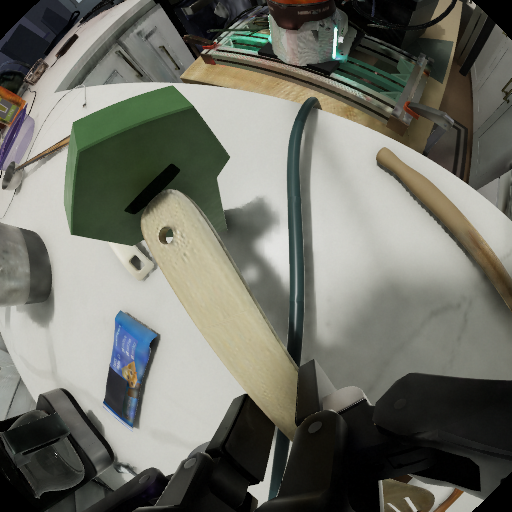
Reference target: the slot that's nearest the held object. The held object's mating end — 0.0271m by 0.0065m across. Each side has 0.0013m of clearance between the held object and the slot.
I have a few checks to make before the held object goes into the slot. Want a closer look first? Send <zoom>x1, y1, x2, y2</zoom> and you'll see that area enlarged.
<zoom>80, 90, 390, 400</zoom>
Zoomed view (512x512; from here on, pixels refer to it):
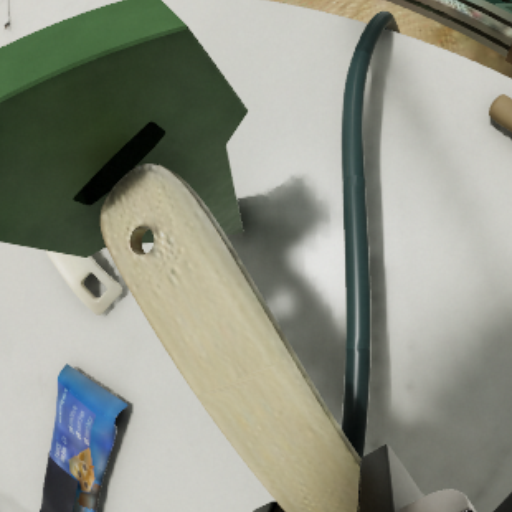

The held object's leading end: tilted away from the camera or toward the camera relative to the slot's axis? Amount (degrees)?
6° toward

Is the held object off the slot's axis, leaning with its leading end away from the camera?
no

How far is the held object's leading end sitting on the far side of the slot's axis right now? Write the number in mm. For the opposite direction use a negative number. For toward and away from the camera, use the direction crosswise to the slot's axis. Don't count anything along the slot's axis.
+4

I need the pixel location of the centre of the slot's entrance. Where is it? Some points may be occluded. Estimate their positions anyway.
(119, 166)

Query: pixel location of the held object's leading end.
(126, 179)

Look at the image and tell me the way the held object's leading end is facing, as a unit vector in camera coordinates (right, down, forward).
[-0.57, -0.82, 0.10]

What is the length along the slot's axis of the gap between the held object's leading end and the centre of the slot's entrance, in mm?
2

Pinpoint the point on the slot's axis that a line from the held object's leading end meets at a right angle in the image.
(122, 171)

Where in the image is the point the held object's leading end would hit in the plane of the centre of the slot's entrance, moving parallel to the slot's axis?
(123, 174)

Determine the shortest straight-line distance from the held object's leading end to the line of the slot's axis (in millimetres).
4
